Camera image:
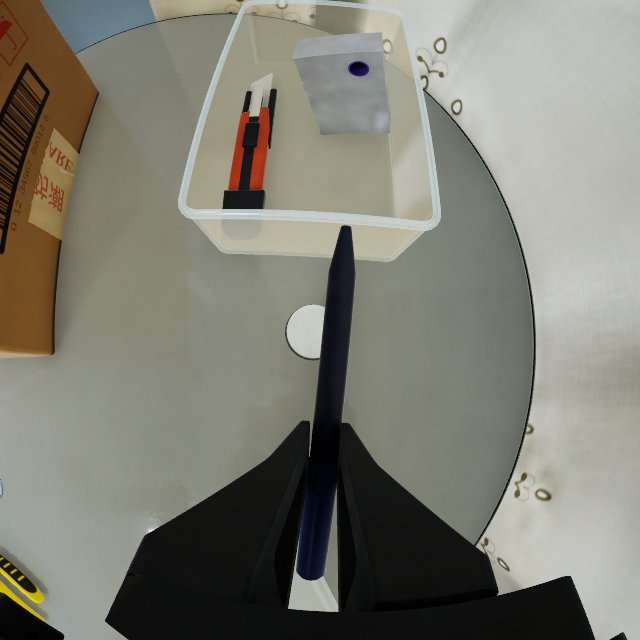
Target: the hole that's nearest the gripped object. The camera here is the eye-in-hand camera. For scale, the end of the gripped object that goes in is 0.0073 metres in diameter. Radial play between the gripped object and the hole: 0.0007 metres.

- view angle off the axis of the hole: 38 deg
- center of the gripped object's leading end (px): (346, 225)
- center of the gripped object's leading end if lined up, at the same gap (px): (347, 220)

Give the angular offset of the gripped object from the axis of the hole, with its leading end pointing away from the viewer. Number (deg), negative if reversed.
-1

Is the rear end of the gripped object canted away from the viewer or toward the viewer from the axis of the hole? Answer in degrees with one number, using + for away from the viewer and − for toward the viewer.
+1
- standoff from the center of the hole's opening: 87 mm

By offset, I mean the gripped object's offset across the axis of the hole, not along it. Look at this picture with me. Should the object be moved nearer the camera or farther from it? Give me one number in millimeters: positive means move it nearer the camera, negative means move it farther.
+4 mm
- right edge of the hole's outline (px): (367, 69)
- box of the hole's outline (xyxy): [349, 62, 367, 75]
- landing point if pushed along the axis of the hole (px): (358, 74)
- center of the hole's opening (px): (358, 69)
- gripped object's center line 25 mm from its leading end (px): (340, 290)
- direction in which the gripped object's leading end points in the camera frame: [0.10, -0.99, 0.12]
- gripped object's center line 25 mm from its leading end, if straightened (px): (340, 289)
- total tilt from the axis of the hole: 1 deg
